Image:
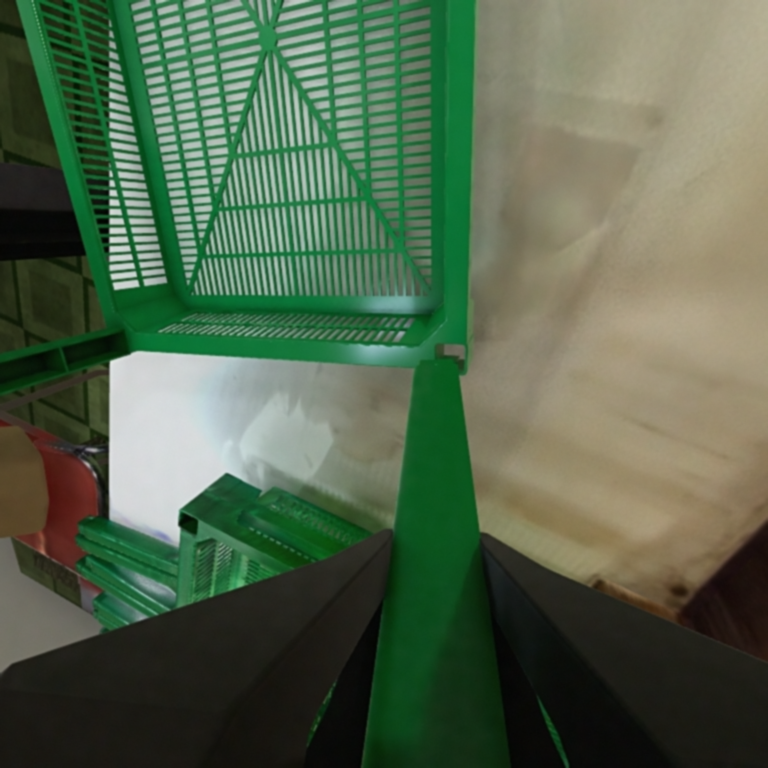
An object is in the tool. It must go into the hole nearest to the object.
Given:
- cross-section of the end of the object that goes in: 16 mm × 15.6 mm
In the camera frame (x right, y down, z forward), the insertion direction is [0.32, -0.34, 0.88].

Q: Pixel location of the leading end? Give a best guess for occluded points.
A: (435, 374)
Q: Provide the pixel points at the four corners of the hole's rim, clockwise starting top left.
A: (435, 343), (465, 344), (464, 373), (435, 371)
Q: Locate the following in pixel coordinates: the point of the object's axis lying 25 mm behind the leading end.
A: (435, 397)
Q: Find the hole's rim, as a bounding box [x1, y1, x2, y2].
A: [435, 343, 465, 373]
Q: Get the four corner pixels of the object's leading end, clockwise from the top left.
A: (418, 359), (452, 358), (452, 389), (419, 390)
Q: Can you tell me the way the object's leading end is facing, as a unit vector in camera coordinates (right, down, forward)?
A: [0.11, -0.40, 0.91]
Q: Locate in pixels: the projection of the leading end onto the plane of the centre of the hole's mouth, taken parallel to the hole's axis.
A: (449, 354)
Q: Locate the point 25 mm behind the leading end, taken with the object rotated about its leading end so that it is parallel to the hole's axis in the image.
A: (423, 394)
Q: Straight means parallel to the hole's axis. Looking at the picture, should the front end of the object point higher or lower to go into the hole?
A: lower
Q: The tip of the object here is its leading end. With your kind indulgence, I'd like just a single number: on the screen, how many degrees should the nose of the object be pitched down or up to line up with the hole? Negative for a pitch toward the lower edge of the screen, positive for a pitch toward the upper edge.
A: -3°
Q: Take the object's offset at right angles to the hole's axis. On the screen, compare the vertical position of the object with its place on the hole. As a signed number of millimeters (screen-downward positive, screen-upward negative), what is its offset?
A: -2.4 mm
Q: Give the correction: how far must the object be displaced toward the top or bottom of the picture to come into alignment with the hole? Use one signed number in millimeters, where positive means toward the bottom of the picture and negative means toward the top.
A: +2.4 mm
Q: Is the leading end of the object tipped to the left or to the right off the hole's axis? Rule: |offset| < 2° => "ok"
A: Left
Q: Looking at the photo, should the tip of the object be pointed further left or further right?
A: It should be pointed further right.
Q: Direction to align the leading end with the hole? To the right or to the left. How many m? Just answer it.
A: 0.0003 m right
